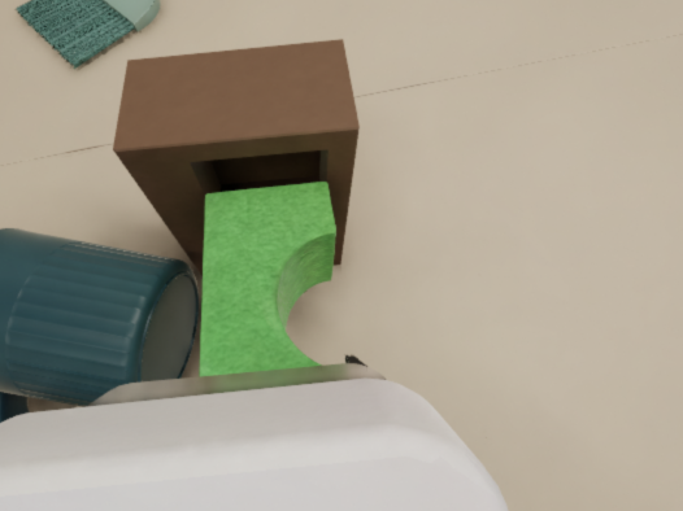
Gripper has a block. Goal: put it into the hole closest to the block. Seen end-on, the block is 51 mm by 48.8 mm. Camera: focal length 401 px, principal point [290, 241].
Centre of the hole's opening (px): [266, 192]
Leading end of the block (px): [272, 217]
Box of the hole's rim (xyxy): [189, 149, 328, 225]
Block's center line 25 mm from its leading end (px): [275, 266]
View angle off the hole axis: 56.4 degrees
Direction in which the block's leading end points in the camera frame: [-0.07, -0.88, 0.48]
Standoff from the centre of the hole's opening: 3.8 mm
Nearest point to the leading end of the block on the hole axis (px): [266, 200]
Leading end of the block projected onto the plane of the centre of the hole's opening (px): [272, 210]
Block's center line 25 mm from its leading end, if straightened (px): [275, 267]

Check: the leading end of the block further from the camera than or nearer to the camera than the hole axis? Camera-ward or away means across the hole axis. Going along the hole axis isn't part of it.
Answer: Further

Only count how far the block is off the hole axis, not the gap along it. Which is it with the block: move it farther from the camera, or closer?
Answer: Move it closer to the camera, 15.2 mm.

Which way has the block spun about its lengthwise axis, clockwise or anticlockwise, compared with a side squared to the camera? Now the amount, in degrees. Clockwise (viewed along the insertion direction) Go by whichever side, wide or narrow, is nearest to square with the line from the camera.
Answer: 4.3 degrees anticlockwise

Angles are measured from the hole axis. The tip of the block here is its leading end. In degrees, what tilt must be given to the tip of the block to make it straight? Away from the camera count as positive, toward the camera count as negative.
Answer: -1.9°

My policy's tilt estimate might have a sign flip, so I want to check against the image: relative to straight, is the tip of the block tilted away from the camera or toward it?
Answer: The tip is tilted away from the camera.
